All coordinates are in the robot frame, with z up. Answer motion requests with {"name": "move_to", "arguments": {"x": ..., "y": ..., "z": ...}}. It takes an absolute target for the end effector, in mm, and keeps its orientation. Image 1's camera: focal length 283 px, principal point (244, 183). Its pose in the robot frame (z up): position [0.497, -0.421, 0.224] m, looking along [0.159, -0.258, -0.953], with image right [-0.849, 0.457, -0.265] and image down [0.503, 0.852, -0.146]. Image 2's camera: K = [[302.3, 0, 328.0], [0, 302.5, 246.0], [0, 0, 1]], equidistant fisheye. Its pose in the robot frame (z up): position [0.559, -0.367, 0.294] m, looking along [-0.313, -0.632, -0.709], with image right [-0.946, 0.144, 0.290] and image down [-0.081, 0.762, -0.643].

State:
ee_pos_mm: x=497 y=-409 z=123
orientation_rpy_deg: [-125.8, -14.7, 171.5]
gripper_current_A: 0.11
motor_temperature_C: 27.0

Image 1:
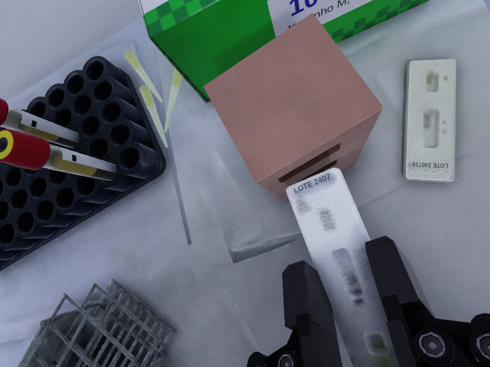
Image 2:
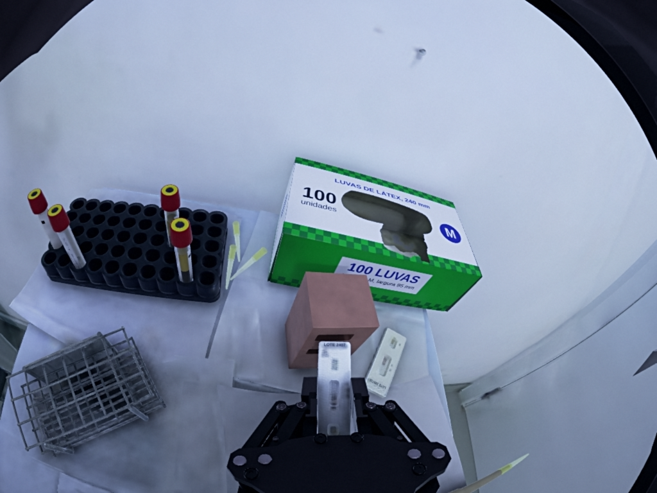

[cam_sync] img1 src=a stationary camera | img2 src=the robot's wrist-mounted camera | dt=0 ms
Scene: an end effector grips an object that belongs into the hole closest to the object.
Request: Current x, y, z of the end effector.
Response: x=497 y=-409 z=123
